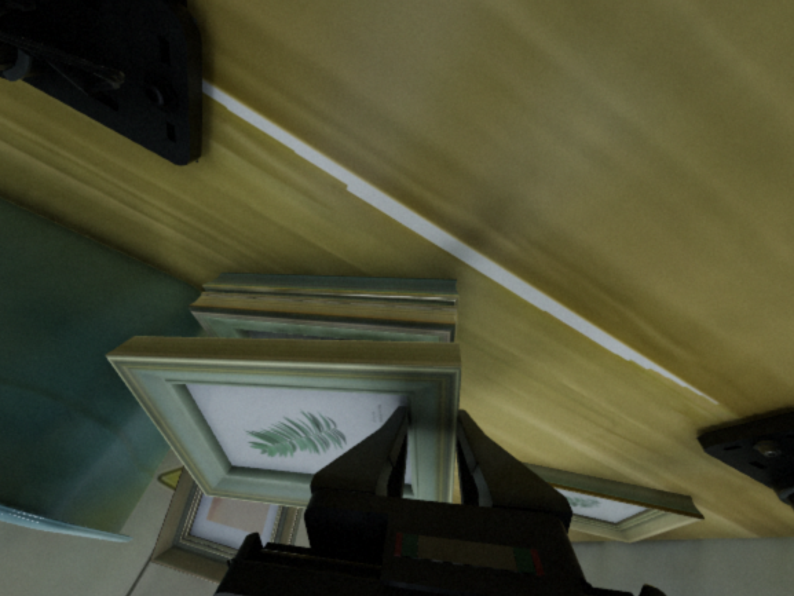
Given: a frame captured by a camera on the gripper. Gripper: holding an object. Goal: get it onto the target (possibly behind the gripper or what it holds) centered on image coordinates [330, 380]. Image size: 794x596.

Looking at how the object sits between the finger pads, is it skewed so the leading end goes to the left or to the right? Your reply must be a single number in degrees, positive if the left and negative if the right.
-1

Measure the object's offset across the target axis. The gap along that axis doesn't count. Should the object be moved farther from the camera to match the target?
Yes

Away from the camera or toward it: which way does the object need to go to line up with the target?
away

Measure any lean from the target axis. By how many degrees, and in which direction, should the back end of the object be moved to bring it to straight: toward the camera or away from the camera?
14°, away from the camera

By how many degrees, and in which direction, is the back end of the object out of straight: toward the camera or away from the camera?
14°, toward the camera

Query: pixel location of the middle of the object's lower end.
(307, 424)

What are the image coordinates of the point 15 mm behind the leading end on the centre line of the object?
(299, 444)

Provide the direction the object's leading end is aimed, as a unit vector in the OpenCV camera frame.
[0.15, -0.51, 0.85]

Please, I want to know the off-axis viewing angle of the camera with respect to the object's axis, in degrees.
56°

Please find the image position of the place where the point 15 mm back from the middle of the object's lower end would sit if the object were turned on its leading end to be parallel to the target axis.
(298, 446)

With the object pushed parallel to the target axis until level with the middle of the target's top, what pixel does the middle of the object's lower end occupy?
(330, 371)
